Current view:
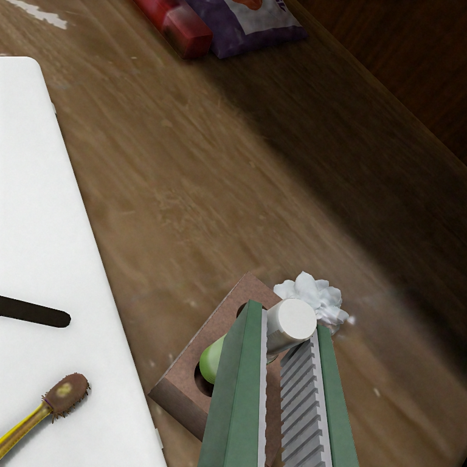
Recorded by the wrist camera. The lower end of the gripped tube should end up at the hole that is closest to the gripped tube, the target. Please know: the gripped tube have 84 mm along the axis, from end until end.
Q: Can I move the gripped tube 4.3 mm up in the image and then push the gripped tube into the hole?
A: Not yet. That move goes the wrong way. Swing the gripped tube's rear end 3.7° up in the image, pivoting on its leading end. Move the gripped tube 4.3 mm down in the image. Then guide it straight in.
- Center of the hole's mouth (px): (215, 375)
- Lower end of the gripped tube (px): (217, 364)
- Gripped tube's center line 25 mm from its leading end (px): (233, 355)
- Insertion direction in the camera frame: [-0.34, 0.50, 0.80]
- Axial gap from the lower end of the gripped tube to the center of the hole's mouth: 3.4 mm
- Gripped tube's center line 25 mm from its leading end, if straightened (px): (234, 351)
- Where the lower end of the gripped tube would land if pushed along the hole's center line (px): (215, 366)
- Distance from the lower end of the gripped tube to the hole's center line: 4.3 mm
